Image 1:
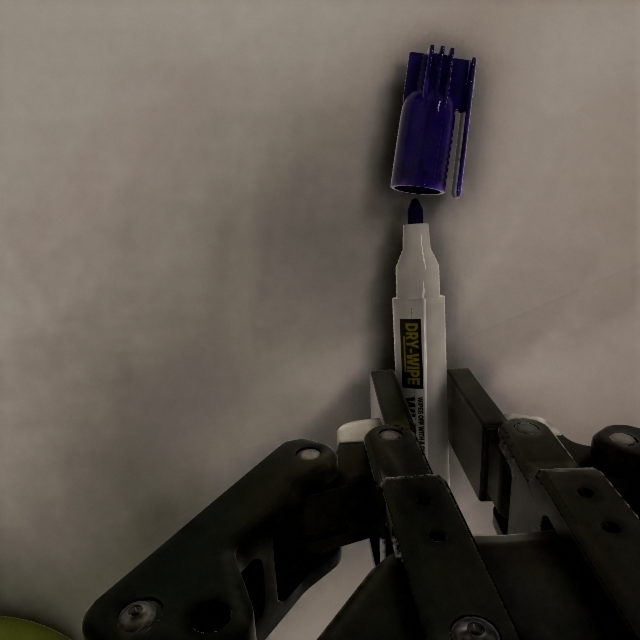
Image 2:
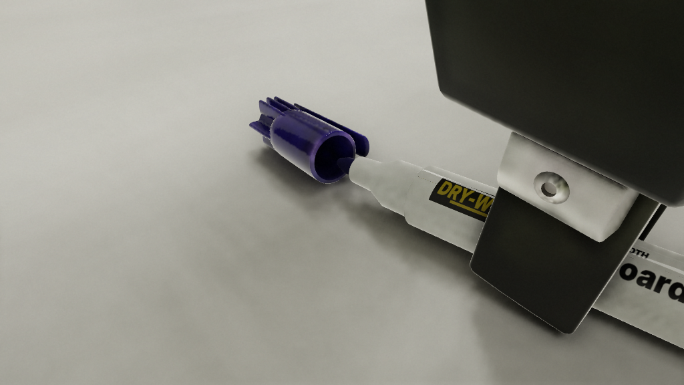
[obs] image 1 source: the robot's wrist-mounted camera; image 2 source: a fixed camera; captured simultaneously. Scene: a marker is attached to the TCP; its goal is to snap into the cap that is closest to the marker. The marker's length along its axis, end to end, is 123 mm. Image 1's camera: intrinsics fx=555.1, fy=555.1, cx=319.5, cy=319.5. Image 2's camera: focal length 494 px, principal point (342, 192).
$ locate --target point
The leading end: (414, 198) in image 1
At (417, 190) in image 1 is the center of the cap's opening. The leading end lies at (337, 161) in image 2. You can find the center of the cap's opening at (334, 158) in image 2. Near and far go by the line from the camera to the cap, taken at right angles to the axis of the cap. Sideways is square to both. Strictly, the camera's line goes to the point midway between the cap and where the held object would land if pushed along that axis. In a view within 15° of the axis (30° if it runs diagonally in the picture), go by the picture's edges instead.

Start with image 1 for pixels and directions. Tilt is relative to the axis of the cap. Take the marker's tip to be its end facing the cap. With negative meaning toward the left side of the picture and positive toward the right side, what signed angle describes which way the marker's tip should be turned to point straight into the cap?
+10.2°
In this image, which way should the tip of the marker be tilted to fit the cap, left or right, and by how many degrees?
Right, 10.2 degrees
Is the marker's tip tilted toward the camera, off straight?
Yes.
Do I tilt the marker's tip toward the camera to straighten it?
No.
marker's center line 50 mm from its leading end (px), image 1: (420, 369)
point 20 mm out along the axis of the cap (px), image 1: (407, 259)
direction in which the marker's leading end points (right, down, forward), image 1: [-0.05, -0.99, -0.10]
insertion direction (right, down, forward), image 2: [-0.58, -0.38, 0.72]
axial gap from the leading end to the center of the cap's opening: 2 mm
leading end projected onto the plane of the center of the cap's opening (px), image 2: (333, 158)
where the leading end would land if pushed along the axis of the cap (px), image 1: (415, 189)
